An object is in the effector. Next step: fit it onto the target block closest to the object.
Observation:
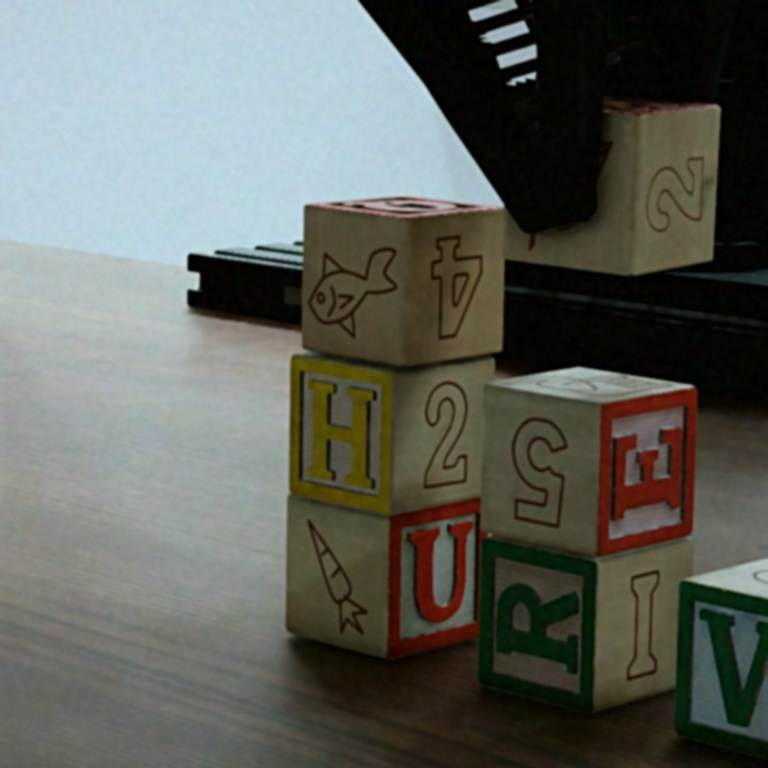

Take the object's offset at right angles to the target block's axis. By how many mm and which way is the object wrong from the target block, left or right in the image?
2.6 mm right

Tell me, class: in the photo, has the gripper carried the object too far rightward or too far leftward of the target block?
It has carried it too far rightward.

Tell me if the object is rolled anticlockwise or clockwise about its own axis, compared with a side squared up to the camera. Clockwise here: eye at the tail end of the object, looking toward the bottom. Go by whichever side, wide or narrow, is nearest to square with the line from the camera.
clockwise

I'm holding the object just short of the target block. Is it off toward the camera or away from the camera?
It's off toward the camera.

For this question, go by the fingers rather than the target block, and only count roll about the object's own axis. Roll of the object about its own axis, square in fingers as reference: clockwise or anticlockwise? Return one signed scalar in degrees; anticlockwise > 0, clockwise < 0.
5

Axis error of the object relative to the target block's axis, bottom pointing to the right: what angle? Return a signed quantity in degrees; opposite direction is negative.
-1

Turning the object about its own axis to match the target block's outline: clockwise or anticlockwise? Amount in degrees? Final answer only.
clockwise, 7°

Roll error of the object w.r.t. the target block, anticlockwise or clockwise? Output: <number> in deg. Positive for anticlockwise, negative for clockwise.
7

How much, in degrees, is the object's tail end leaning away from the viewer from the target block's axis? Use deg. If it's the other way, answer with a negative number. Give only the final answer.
-1

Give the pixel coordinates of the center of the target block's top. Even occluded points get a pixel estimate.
(590, 383)

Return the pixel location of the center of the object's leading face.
(607, 260)

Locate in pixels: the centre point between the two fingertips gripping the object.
(616, 209)

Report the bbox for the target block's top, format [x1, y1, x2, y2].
[480, 365, 700, 402]

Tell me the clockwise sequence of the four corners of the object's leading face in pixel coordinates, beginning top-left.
(497, 259), (584, 244), (715, 261), (632, 277)

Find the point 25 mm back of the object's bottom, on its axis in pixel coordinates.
(613, 129)

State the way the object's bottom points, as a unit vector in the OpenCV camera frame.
[-0.03, 0.98, 0.18]

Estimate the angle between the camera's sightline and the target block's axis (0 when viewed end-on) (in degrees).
80°

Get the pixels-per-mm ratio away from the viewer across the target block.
0.9

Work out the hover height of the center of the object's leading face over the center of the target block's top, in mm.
24.1 mm

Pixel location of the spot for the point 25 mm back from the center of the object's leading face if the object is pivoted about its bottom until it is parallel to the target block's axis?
(611, 129)

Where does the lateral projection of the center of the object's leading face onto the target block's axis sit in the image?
(593, 258)

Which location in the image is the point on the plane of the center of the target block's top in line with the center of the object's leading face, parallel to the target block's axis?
(603, 385)
